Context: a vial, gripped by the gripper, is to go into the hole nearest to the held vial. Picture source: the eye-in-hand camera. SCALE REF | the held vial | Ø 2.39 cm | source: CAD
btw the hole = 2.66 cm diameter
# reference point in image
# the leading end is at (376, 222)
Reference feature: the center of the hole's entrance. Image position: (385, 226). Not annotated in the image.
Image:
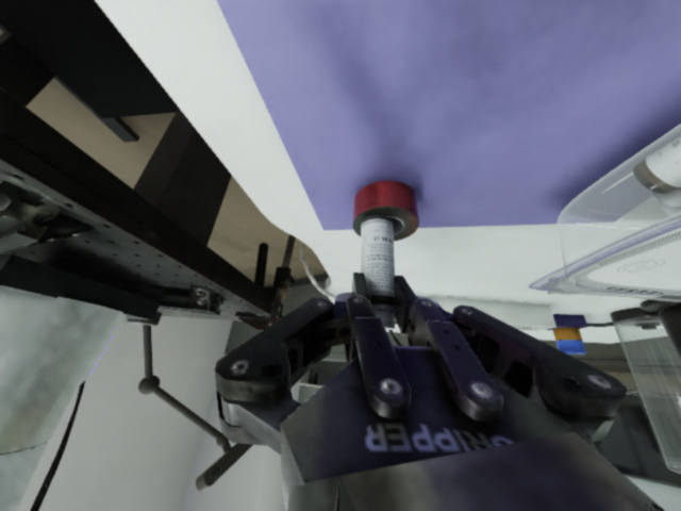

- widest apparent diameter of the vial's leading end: 31 px
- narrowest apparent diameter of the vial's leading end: 15 px
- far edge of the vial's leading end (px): (377, 229)
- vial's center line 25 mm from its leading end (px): (377, 252)
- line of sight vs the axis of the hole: 58 degrees
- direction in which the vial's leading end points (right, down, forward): [0.05, -0.93, 0.37]
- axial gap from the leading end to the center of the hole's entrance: 1.8 mm
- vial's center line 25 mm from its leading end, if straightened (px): (376, 251)
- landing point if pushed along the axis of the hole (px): (376, 220)
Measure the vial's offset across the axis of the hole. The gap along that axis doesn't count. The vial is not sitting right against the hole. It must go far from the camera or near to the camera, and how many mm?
Far from the camera, by 9.5 mm.
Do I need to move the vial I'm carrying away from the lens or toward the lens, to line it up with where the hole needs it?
I need to move it away from the lens.
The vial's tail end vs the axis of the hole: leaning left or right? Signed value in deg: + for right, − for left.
1
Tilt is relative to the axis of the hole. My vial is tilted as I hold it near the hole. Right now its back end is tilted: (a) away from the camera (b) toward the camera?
a
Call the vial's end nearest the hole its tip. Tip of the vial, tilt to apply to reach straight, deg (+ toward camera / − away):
-3°
